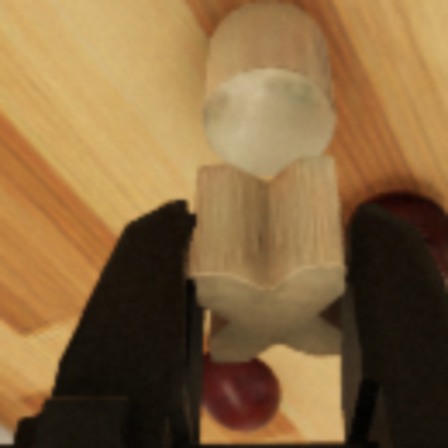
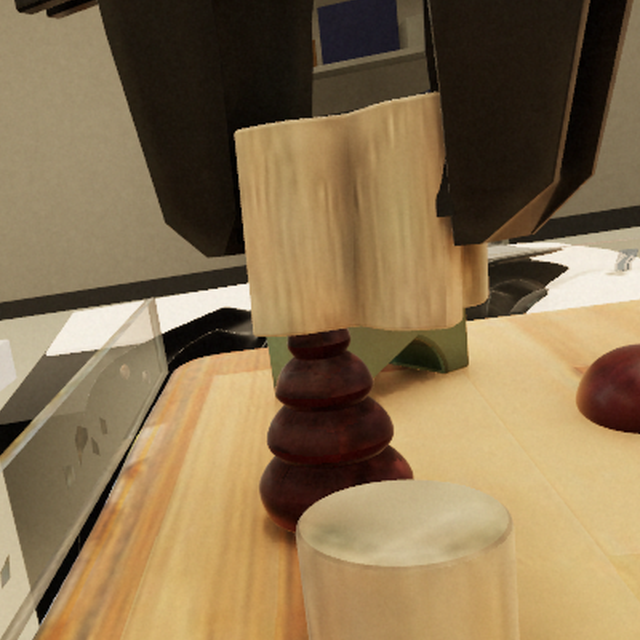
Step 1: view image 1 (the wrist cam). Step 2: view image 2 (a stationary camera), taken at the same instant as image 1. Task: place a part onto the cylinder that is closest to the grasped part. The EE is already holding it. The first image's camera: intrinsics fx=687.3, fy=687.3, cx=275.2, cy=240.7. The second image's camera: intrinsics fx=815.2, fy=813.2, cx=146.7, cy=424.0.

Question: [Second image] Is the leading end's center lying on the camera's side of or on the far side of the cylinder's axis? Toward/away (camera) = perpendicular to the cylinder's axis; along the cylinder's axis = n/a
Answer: Camera's side
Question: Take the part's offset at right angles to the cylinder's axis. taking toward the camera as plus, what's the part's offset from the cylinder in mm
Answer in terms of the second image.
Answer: +1 mm
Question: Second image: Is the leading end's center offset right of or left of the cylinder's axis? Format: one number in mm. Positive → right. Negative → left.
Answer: -1
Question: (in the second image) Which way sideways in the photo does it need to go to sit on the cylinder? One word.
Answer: right
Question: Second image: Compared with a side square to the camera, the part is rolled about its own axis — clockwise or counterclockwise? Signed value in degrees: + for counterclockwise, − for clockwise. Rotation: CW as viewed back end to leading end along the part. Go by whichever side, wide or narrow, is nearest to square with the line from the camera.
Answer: -16.2
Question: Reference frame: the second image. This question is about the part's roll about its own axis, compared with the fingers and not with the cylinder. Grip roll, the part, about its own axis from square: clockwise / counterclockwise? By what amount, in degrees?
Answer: 6.6° counterclockwise
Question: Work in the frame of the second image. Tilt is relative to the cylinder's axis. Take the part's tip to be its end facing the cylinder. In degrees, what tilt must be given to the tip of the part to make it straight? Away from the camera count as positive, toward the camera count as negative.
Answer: +3.8°
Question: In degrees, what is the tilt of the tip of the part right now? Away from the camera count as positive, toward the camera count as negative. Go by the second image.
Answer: -3.8°
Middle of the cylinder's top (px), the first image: [269, 126]
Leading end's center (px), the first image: [271, 209]
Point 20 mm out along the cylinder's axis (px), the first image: [270, 185]
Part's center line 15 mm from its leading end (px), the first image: [272, 273]
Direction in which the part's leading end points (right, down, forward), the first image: [-0.01, -0.75, 0.66]
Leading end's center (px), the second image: [374, 317]
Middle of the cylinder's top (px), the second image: [399, 517]
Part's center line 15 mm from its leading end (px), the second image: [367, 196]
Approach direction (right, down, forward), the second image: [0.17, 0.94, 0.29]
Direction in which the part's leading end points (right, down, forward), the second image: [0.13, 0.96, 0.23]
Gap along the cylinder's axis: 29 mm
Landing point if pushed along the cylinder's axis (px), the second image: [393, 521]
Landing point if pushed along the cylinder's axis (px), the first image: [270, 119]
